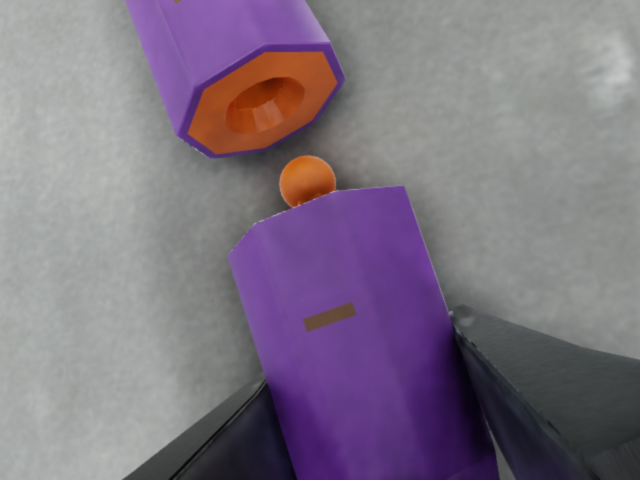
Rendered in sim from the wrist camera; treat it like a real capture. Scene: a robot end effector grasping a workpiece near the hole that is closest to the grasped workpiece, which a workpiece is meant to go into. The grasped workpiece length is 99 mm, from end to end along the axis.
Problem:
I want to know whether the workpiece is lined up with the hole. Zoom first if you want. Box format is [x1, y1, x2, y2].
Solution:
[110, 0, 500, 390]
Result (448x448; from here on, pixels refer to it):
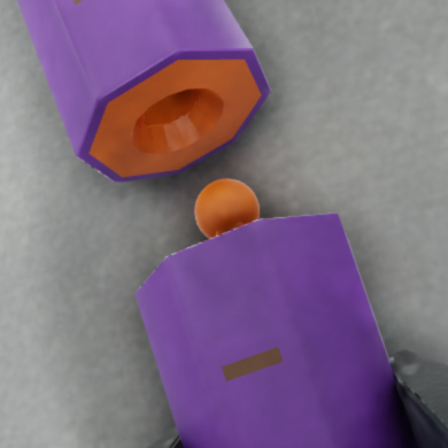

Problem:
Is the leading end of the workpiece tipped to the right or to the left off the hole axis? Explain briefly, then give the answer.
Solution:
Leading end at (217, 183)
30 mm back along its center line: (272, 349)
If it were straight, that would be at (296, 340)
The difference has a component of 25.5 px to the left
At about 6.32 px/mm, that's 25.5 / 6.32 = 4.0 mm
Its back end leans asin(4.0 / 30) = 8° that way, so its leading end points to the right
So: right

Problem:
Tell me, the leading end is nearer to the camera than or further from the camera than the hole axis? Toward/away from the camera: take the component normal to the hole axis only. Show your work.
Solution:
Leading end at (217, 183), hole at (178, 122)
Gap along the axis ≈ 12.8 mm
Pushed straight in, it lands at (187, 123)
Its miss has a component of 5.0 px further from the camera
Scale that way ≈ 2.96 px/mm
Offset = 5.0 / 2.96 = 1.7 mm
So: further
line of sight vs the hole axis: 60 degrees
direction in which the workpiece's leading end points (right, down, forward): [-0.30, -0.92, 0.26]
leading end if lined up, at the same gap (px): (208, 183)
